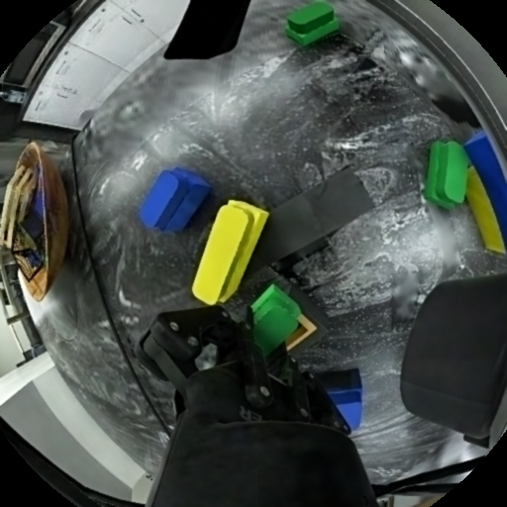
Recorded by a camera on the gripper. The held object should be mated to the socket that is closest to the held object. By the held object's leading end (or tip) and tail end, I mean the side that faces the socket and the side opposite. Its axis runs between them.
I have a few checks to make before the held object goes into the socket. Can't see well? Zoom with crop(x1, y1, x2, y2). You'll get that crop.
crop(160, 180, 350, 370)
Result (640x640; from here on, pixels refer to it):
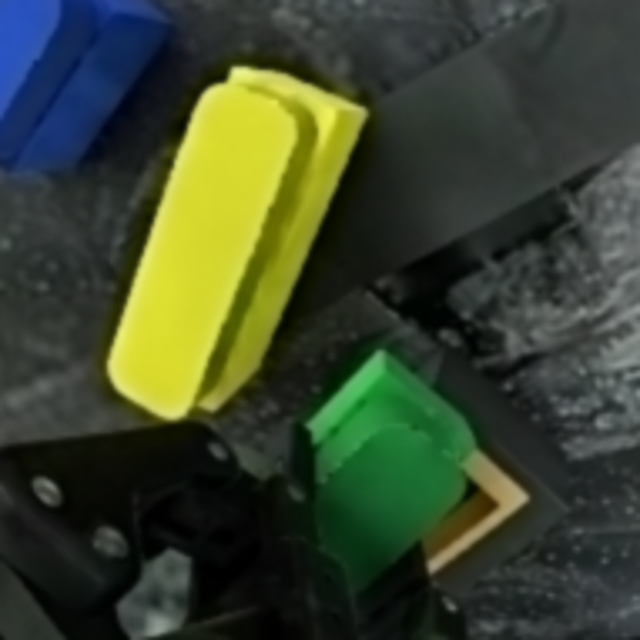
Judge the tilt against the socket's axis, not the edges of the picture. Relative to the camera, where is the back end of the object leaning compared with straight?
Toward the camera
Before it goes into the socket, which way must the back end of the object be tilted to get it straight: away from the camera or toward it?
The back end must be tilted 6.5° away from the camera.
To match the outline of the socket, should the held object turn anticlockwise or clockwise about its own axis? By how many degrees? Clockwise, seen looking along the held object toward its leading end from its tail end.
anticlockwise, 0.2 degrees
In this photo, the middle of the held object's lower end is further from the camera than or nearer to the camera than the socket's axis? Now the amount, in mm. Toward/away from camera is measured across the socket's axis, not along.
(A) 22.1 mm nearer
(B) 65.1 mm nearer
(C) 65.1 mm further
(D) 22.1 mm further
A
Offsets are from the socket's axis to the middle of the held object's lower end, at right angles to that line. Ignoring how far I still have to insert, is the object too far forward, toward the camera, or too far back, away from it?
It's too far forward.
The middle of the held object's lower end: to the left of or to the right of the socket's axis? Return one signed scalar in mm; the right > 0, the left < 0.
-17.8
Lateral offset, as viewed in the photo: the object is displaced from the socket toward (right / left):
Left
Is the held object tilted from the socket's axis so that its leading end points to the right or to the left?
left
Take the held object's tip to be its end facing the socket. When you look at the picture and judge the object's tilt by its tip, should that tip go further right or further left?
The tip should go further right.
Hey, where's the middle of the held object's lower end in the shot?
[344, 465]
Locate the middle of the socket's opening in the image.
[383, 532]
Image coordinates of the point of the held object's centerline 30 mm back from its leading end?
[347, 521]
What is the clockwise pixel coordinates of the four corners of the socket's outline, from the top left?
[277, 553], [420, 432], [501, 505], [351, 616]
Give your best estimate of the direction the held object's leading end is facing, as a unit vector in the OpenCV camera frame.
[0.01, -0.16, 0.99]
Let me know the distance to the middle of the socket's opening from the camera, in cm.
21.6 cm
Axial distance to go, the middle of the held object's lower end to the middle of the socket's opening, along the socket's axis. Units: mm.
9.0 mm
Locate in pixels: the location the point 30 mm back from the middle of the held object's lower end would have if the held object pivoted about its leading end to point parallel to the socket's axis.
[313, 522]
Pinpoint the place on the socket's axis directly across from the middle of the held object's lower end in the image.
[377, 549]
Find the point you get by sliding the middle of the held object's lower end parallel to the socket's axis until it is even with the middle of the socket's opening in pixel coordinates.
[351, 450]
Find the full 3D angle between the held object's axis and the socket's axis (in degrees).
15.1 degrees
